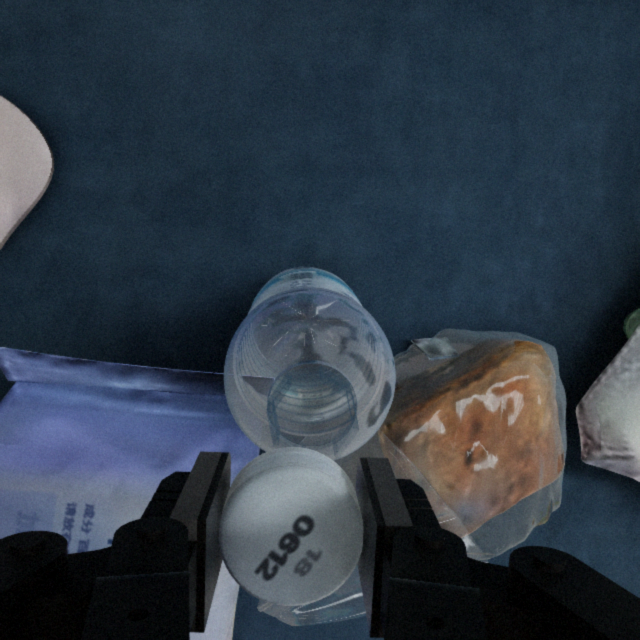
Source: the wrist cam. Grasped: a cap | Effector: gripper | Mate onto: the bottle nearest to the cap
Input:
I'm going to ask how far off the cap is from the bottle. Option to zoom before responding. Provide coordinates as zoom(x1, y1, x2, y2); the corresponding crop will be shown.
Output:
zoom(130, 300, 470, 640)
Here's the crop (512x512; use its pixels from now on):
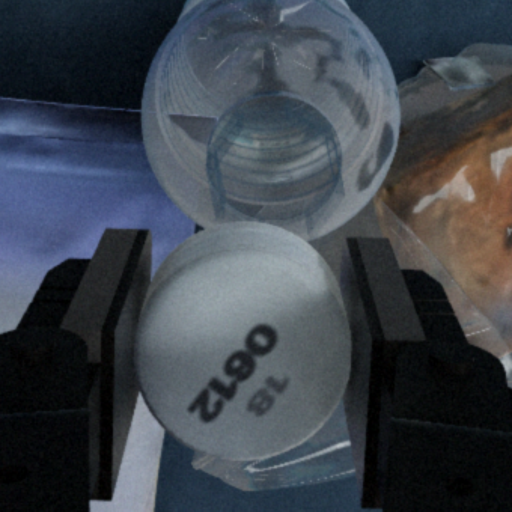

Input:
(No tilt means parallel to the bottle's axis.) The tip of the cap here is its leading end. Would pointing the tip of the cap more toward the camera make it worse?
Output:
No

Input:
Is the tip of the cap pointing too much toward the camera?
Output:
No

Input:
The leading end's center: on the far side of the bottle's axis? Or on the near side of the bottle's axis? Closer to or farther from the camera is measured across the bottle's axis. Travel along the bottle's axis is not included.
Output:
far side

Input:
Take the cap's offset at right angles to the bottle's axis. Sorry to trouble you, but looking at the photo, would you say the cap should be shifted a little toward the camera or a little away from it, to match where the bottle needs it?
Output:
toward
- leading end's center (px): [244, 315]
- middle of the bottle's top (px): [275, 182]
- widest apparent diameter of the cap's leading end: 198 px
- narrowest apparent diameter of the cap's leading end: 191 px
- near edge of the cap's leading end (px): [241, 218]
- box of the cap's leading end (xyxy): [144, 218, 342, 410]
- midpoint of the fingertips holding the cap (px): [244, 309]
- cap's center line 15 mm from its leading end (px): [243, 355]
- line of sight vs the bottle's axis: 19°
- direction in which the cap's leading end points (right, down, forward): [-0.03, -0.08, 1.00]
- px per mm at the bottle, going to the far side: 5.4
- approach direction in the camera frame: [-0.04, -0.17, 0.98]
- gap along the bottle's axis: 26 mm
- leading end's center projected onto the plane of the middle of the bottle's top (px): [245, 250]
